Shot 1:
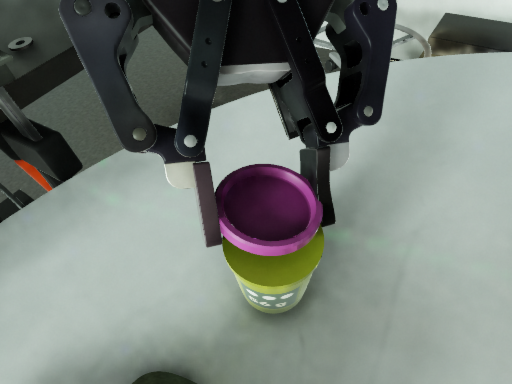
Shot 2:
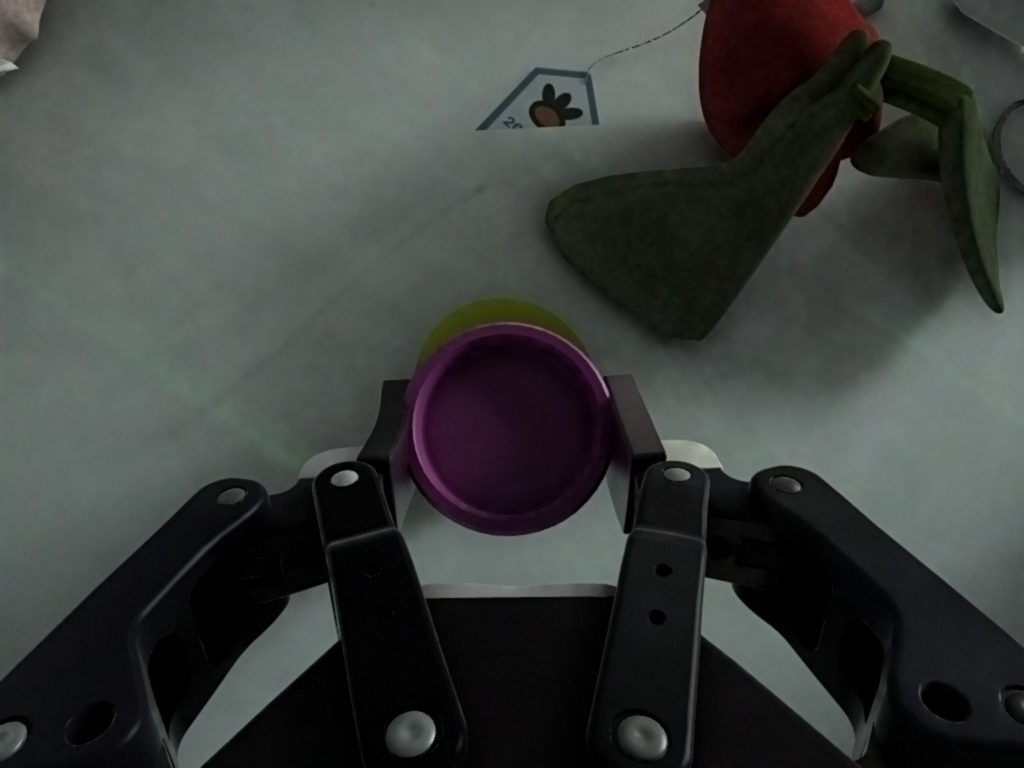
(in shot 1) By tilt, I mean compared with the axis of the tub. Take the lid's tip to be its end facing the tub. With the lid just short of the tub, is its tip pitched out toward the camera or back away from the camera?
Out toward the camera
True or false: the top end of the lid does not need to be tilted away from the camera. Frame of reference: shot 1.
True
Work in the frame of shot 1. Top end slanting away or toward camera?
away
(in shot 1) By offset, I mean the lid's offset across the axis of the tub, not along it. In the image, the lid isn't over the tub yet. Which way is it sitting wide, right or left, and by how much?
Left, 1.4 mm
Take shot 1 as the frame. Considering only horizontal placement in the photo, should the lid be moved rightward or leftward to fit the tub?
It should be moved rightward.
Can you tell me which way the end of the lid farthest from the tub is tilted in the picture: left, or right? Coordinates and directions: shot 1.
Right
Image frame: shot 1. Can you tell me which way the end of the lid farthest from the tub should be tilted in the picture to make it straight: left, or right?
Left
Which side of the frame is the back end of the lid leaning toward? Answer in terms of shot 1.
Right
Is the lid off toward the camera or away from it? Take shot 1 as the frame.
away
